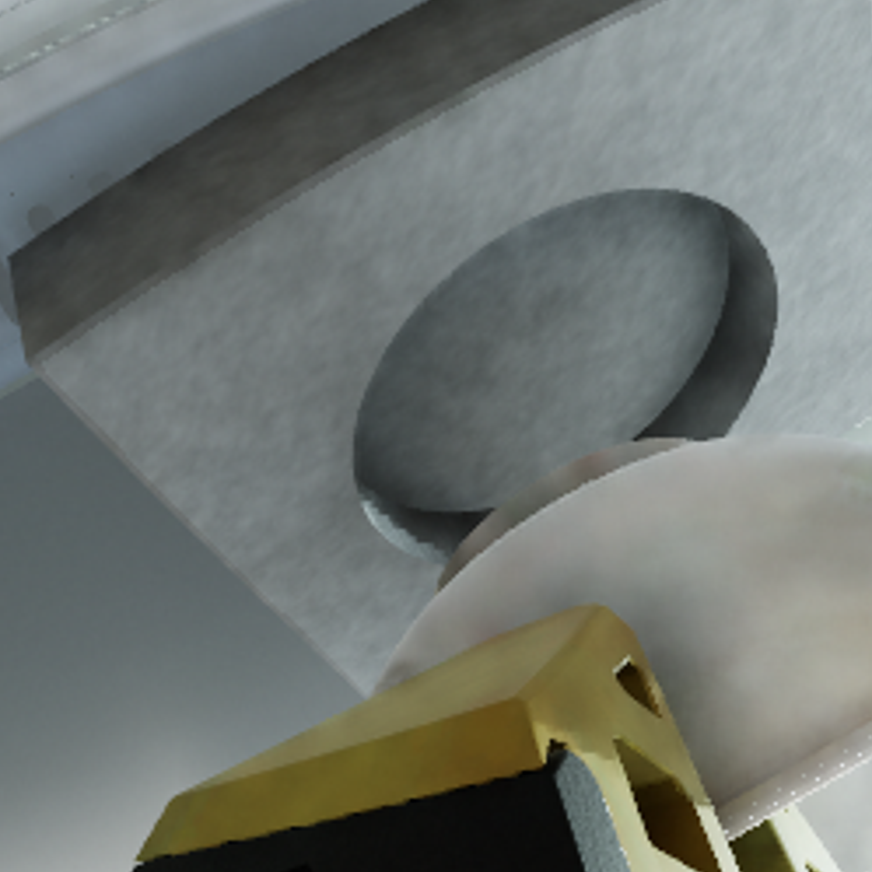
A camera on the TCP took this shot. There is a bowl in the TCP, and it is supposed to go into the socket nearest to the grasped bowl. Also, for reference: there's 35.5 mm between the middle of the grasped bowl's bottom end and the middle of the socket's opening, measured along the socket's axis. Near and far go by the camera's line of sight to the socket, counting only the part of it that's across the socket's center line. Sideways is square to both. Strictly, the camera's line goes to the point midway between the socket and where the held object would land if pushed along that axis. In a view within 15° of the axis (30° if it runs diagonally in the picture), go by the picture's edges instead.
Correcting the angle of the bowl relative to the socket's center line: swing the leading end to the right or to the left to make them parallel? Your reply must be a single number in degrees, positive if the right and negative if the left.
-3

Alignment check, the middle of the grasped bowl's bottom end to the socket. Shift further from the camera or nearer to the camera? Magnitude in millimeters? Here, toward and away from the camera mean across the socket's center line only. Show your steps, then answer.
Leading end at (584, 552), socket at (580, 399)
Gap along the axis ≈ 35.5 mm
Pushed straight in, it lands at (484, 404)
Its miss has a component of 52.3 px nearer to the camera
Scale that way ≈ 3.71 px/mm
Offset = 52.3 / 3.71 = 14.1 mm
Answer: 14.1 mm further

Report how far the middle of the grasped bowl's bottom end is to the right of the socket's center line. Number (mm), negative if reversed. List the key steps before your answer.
Leading end at (584, 552), socket at (580, 399)
Gap along the axis ≈ 35.5 mm
Pushed straight in, it lands at (484, 404)
Its miss has a component of 80.7 px to the left
Scale that way ≈ 5.77 px/mm
Offset = 80.7 / 5.77 = 14.0 mm
Answer: -14.0

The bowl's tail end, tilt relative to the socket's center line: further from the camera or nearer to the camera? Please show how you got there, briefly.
If it were straight, the bowl would be seen about 58° from end-on
It's seen about 63° from end-on
Its tail end leans 63 - 58 = 5° further from the camera, so its leading end points nearer to the camera
Answer: Further

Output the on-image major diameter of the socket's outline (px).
480

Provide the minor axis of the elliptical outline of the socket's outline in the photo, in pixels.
306

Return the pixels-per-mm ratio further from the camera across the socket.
3.5

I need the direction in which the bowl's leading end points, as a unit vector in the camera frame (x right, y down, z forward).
[-0.42, -0.76, 0.49]

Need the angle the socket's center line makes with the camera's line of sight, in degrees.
51

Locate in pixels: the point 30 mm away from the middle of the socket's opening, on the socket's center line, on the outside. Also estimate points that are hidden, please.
(668, 514)

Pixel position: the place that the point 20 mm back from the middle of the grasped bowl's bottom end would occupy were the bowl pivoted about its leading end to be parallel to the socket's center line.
(652, 653)

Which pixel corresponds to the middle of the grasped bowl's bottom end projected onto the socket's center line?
(685, 538)
